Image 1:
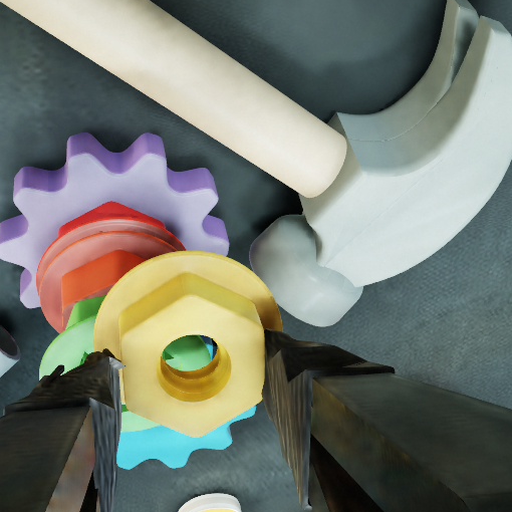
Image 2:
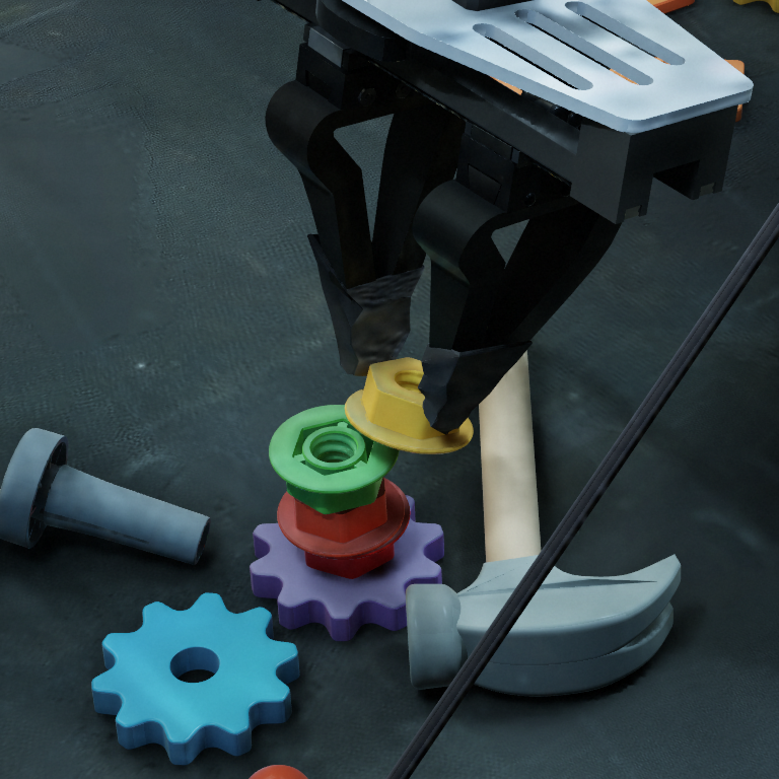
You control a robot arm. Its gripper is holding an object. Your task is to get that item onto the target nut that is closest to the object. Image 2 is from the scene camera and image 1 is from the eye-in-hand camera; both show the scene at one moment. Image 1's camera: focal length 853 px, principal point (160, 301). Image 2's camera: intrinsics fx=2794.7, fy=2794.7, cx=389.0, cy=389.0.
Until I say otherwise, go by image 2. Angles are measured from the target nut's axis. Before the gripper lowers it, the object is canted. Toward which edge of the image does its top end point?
Right

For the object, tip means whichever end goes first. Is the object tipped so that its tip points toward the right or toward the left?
Its tip points toward the left.

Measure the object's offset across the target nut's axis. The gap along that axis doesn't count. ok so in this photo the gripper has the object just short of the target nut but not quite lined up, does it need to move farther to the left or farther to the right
farther to the left

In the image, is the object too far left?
No

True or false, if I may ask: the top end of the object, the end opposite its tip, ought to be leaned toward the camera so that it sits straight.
True

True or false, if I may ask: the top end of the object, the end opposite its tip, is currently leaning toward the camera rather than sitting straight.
False

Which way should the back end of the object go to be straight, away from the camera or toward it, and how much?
Toward the camera, 13 degrees.
